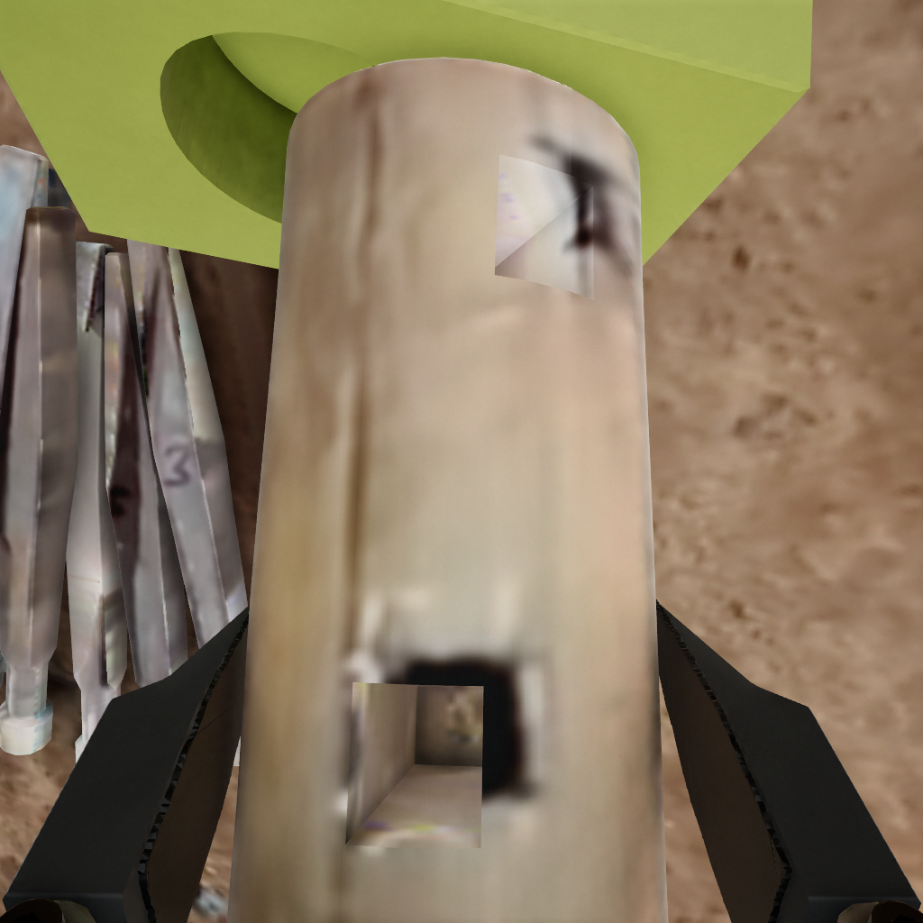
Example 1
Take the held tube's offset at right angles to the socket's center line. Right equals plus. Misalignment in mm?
25.9 mm
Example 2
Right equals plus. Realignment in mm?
-25.9 mm
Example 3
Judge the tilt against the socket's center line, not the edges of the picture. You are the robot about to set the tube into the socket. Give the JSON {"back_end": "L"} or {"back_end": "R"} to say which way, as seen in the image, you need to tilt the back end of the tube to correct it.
{"back_end": "L"}
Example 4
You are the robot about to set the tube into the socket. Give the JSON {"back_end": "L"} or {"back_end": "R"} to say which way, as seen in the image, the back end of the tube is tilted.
{"back_end": "R"}
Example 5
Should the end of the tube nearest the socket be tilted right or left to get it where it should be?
right
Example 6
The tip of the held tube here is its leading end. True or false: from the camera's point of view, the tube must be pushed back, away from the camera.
True
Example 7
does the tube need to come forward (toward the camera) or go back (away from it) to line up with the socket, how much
back, 17.3 mm
